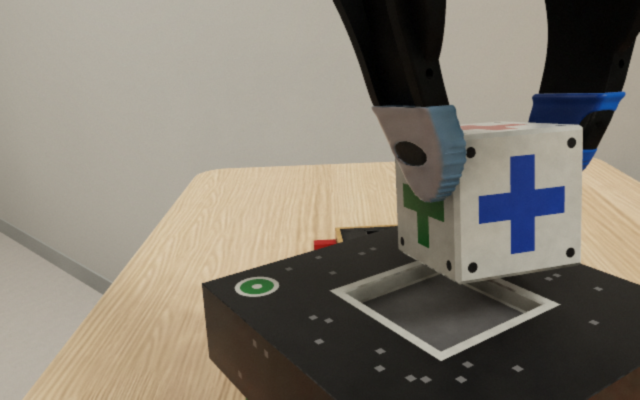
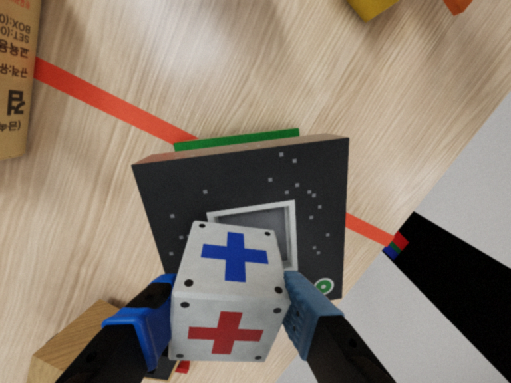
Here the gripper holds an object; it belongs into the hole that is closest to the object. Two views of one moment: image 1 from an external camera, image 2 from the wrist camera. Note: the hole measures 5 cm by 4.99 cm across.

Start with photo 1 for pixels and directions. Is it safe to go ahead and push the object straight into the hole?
No. Swing the object's rear end 4° right and 8° to the near side, pivoting on its leading end. Twist it 17° counterclockwise, as seen from its rear end. Shift the object 14.5 mm left and 11.3 mm to the near side. Then slide it straight in.
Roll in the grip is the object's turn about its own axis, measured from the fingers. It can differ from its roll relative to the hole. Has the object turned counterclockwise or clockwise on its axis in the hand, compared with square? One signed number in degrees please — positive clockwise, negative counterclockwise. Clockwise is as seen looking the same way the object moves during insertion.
+9
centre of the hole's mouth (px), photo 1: (441, 297)
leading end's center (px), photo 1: (483, 258)
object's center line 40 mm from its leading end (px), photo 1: (482, 150)
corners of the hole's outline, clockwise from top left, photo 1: (344, 291), (441, 257), (543, 303), (440, 350)
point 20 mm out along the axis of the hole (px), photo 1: (442, 246)
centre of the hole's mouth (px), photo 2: (255, 244)
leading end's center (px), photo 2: (229, 254)
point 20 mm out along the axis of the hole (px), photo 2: (259, 262)
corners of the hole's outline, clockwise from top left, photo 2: (213, 217), (289, 206), (292, 267), (225, 278)
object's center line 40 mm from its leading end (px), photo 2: (226, 316)
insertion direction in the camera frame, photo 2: [-0.12, -0.34, 0.93]
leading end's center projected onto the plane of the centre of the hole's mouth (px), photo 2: (229, 244)
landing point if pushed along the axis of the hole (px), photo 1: (481, 286)
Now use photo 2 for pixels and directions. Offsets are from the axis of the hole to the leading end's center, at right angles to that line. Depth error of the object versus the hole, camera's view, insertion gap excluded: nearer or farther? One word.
nearer
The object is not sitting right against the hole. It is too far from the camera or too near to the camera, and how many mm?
Too near to the camera, by 2.6 mm.
